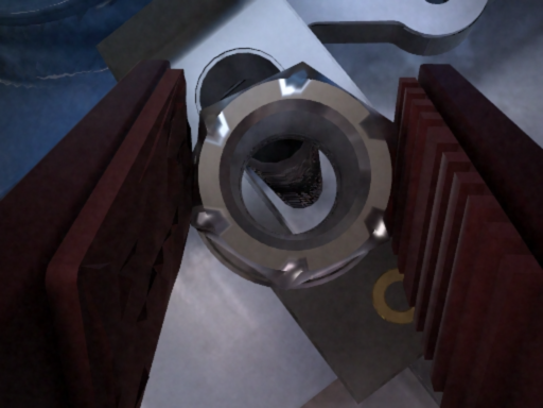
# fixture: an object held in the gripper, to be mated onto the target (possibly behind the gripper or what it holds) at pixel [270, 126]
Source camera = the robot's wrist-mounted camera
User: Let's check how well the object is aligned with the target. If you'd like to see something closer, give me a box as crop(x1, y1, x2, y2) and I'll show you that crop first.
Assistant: crop(120, 50, 420, 350)
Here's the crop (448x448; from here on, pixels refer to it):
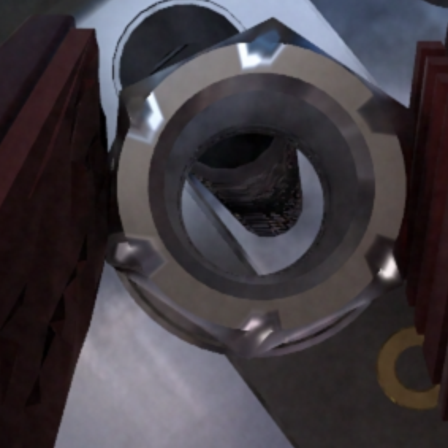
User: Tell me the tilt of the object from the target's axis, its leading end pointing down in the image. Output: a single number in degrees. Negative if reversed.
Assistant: -4
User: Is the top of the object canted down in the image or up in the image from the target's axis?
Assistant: down
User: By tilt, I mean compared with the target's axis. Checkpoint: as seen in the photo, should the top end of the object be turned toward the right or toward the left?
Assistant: left
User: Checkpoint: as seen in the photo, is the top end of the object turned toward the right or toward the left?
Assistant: right
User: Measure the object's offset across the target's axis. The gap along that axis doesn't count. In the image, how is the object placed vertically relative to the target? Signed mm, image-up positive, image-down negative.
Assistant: -10.9 mm
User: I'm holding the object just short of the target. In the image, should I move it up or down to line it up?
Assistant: up
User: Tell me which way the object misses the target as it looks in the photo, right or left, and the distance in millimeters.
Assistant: Right, 3.5 millimeters
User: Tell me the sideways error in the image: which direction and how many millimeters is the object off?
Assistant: Right, 3.5 mm
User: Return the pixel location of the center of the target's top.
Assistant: (225, 114)
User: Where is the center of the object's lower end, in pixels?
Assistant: (252, 204)
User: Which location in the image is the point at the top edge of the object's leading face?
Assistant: (252, 54)
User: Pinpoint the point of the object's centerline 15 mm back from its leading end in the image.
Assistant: (257, 194)
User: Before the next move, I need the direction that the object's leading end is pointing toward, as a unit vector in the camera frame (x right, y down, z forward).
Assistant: [0.00, 0.03, 1.00]
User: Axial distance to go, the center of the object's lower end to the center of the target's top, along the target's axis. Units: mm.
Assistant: Can't tell exactly when looking along the axis: about 3 to 14 mm. A side view would help.
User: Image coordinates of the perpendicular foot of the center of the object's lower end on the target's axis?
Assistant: (220, 104)
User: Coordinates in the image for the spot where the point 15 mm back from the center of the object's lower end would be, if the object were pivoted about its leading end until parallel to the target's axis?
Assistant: (239, 184)
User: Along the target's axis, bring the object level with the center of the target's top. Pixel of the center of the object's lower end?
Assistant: (255, 209)
